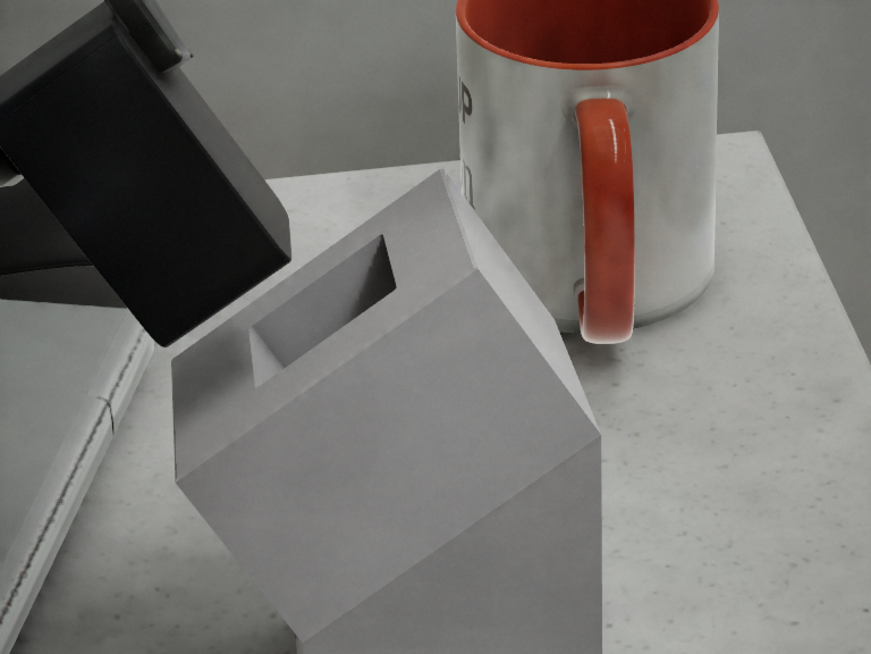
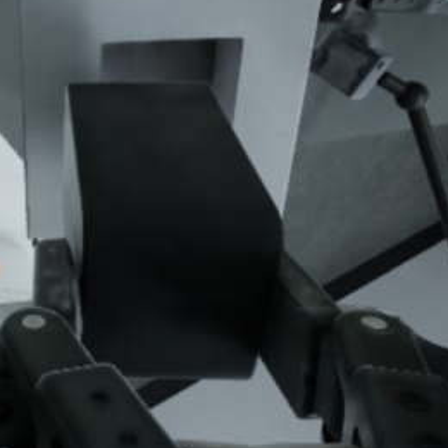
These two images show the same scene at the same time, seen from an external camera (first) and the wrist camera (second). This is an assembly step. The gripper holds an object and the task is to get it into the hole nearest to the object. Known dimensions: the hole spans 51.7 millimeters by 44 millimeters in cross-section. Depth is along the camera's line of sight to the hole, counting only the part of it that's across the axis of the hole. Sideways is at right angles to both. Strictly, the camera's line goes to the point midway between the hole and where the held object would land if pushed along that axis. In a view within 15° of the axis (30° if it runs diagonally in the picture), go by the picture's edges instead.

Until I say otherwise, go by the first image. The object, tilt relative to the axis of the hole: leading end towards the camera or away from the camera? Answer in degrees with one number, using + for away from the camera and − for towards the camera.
0
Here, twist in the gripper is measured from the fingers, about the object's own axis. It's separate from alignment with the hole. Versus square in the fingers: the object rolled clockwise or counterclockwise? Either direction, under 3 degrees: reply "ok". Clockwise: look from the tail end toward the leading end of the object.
ok
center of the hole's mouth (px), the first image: (320, 308)
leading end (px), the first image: (229, 283)
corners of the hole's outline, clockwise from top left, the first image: (248, 328), (382, 233), (397, 288), (255, 388)
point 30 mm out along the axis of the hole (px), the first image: (251, 218)
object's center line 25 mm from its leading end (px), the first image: (170, 208)
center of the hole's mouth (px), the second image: (166, 113)
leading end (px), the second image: (128, 144)
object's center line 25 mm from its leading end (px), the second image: (139, 188)
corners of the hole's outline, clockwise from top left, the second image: (101, 42), (244, 36), (226, 178), (98, 181)
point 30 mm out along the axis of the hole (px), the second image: (184, 159)
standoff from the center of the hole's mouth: 0.0196 m
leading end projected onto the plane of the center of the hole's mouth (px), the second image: (121, 116)
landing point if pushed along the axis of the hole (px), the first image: (274, 342)
